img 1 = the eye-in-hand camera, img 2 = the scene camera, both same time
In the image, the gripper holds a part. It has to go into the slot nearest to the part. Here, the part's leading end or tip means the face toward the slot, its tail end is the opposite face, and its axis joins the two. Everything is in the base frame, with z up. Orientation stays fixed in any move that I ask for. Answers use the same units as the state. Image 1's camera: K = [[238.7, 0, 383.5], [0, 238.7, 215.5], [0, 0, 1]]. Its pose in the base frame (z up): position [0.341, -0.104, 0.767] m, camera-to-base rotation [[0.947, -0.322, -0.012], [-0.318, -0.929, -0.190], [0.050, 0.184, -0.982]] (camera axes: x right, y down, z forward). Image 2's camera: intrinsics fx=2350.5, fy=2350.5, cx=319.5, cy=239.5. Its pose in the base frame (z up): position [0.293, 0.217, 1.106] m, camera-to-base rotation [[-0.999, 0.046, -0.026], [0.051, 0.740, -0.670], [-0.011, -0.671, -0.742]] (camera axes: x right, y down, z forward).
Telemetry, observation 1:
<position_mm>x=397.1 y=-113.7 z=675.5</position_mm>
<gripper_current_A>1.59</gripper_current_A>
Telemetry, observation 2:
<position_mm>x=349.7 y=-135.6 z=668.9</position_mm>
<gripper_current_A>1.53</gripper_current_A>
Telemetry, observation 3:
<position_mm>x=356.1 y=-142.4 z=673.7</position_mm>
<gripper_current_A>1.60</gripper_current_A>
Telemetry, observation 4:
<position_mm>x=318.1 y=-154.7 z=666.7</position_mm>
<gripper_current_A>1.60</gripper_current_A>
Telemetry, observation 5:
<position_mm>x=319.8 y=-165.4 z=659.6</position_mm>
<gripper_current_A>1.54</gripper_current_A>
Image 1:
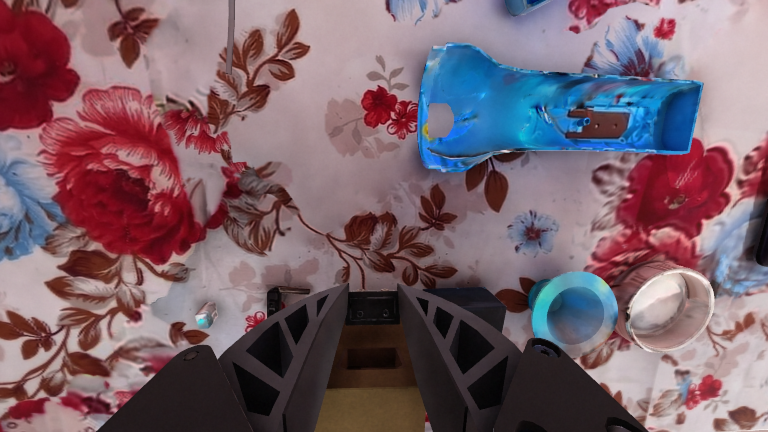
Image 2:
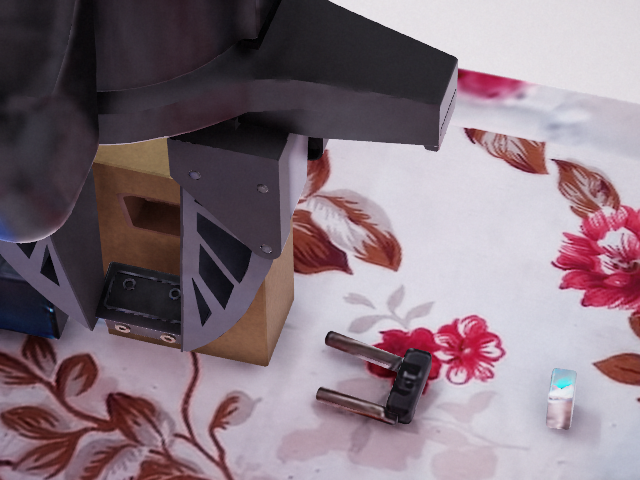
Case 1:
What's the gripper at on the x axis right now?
319.8 mm
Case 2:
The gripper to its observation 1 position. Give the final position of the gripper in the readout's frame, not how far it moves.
x=397.1 y=-113.7 z=675.5
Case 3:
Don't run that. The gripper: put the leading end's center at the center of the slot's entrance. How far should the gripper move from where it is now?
x=-3.9 y=-9.3 z=11.3
